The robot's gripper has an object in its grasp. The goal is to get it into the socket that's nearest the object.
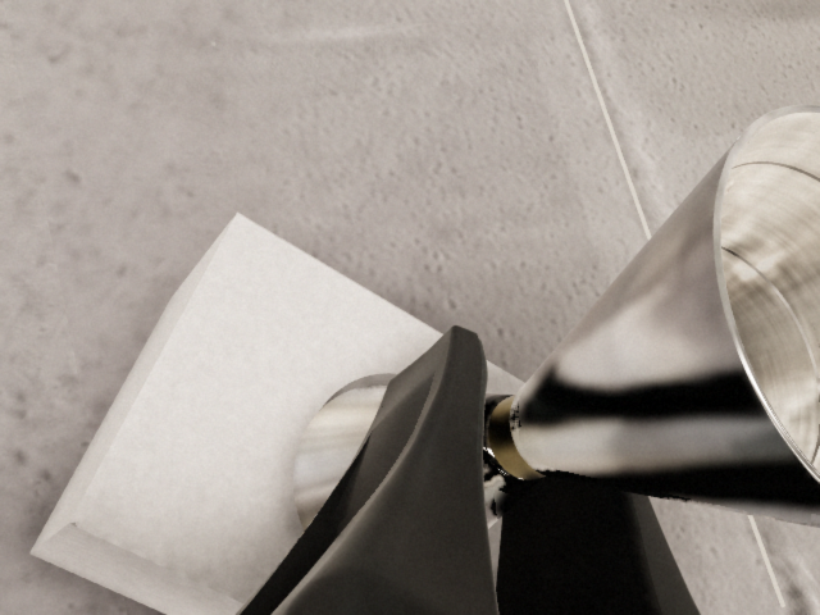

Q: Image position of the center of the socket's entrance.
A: (400, 475)
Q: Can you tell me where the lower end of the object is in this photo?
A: (388, 484)
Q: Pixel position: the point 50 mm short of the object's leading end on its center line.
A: (529, 435)
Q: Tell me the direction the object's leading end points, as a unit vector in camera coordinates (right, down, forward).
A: [-0.47, 0.32, 0.83]
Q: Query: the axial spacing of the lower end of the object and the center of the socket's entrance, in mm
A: 1.9 mm
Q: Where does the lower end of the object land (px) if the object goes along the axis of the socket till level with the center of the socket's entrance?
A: (384, 486)
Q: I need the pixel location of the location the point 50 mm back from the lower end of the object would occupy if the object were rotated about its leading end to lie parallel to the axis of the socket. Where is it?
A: (529, 435)
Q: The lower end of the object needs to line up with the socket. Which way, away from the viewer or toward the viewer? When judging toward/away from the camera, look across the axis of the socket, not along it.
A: away
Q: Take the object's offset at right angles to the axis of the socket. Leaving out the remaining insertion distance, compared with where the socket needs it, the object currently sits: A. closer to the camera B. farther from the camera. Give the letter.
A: A
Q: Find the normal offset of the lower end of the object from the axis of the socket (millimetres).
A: 4.5 mm
